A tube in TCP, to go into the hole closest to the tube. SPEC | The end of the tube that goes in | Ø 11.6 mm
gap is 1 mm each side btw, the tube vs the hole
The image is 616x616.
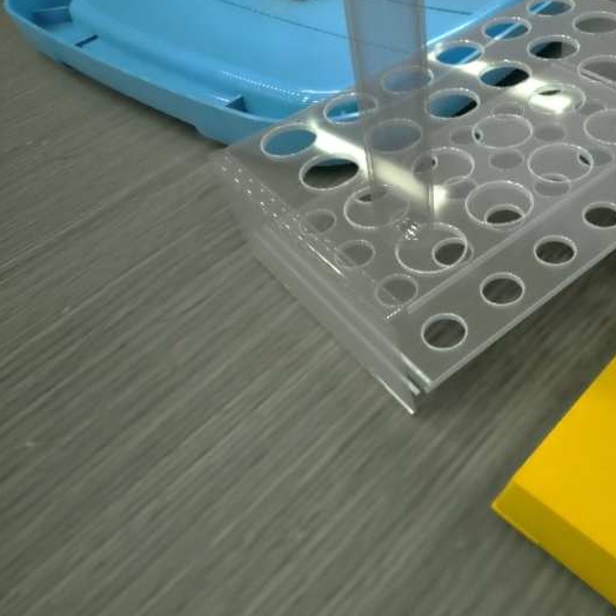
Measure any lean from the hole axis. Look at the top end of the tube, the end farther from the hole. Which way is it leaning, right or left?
Right
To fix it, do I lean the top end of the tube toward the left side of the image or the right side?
Left side
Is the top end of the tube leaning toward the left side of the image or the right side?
Right side
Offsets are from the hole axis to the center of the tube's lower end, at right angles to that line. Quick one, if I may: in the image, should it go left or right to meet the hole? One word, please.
right
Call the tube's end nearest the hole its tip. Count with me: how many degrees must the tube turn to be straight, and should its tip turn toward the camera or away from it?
3 degrees, away from the camera.
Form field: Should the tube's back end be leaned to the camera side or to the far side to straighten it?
The back end should be leaned 3° to the camera side.
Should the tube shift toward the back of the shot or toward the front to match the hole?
Toward the front
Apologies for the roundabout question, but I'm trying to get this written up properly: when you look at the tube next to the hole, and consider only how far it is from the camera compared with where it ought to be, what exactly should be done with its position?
Move it closer to the camera
